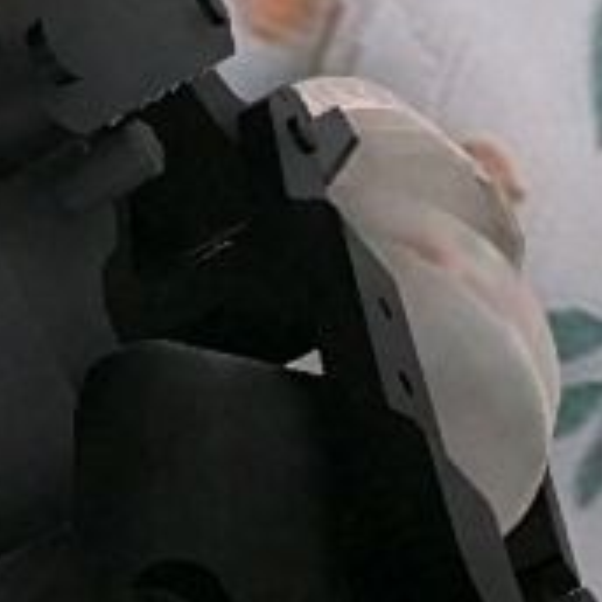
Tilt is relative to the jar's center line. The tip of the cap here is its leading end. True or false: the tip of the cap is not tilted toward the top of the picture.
False
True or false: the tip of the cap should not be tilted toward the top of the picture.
True
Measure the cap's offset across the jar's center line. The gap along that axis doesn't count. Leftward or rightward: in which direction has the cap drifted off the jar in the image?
Leftward
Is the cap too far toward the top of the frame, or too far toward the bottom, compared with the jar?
Too far toward the top
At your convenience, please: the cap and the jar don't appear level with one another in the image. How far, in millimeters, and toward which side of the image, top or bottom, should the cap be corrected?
Toward the bottom, 2.9 mm
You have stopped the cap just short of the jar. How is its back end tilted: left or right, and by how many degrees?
Left, 32°
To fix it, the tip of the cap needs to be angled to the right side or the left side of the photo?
It needs to be angled to the left side.
